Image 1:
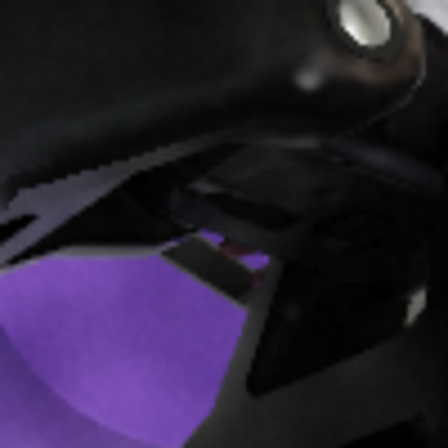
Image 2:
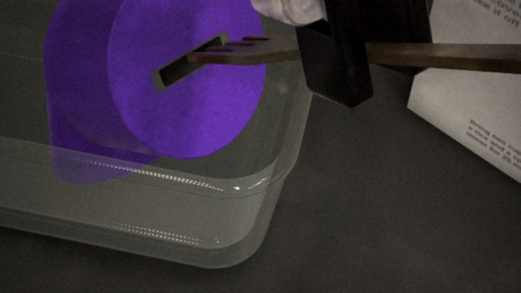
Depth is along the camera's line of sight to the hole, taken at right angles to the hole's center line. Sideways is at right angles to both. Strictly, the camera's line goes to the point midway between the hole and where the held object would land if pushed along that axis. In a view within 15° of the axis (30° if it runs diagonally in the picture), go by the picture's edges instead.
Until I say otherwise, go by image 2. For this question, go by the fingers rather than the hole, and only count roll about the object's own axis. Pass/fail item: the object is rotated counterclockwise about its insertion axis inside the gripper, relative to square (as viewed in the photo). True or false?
False

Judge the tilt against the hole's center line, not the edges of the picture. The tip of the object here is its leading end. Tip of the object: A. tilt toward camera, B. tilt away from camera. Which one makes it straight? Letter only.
A

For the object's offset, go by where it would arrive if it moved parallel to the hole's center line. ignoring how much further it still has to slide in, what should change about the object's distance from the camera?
make it farther

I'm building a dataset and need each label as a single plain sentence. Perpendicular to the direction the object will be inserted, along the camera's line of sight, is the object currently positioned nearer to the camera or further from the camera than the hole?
It is positioned nearer to the camera.

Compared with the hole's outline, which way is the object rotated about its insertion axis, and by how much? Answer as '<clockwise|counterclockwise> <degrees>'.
clockwise 10

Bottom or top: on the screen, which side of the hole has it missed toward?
top

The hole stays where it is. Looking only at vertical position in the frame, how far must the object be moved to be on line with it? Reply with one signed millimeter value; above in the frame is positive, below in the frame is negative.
-5 mm
